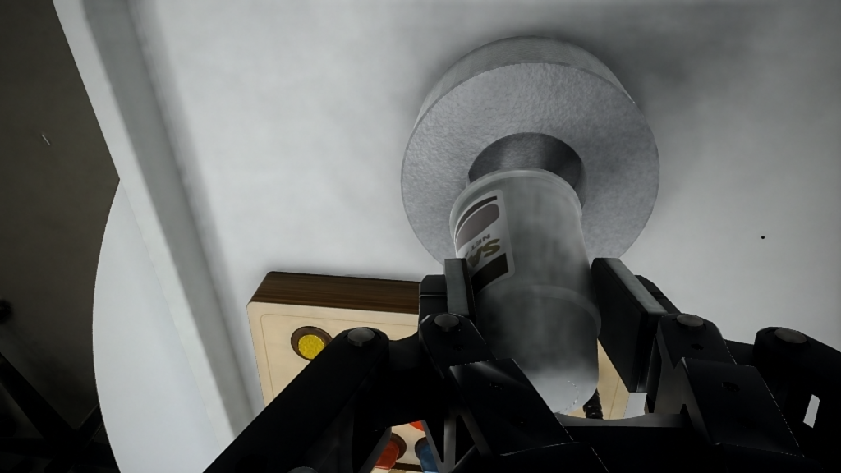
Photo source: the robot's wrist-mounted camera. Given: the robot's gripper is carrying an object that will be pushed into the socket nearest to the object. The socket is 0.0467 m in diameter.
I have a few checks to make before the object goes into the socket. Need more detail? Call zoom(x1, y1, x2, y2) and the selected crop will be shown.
zoom(310, 73, 710, 473)
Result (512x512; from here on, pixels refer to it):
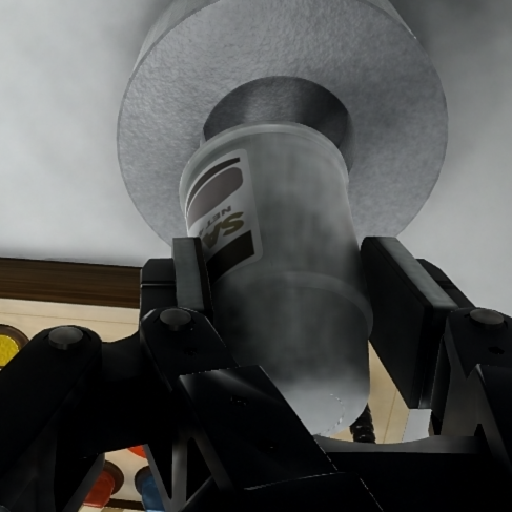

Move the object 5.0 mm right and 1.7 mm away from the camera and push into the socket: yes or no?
No. Swing the object's tail end 4 degrees left and 12 degrees towards the camera, pivoting on its leading end. Then make that move, and slide it straight in.

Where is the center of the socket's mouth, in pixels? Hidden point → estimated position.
(276, 149)

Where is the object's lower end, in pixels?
(262, 187)

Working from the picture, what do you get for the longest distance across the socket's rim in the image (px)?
157

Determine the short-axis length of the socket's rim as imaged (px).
139

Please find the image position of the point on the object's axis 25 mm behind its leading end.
(274, 252)

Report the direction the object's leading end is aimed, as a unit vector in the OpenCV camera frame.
[0.01, -0.66, 0.75]

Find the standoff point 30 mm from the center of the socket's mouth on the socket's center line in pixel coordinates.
(281, 197)

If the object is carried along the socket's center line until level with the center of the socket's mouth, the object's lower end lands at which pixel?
(259, 146)

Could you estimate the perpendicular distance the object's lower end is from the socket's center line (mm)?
5.3
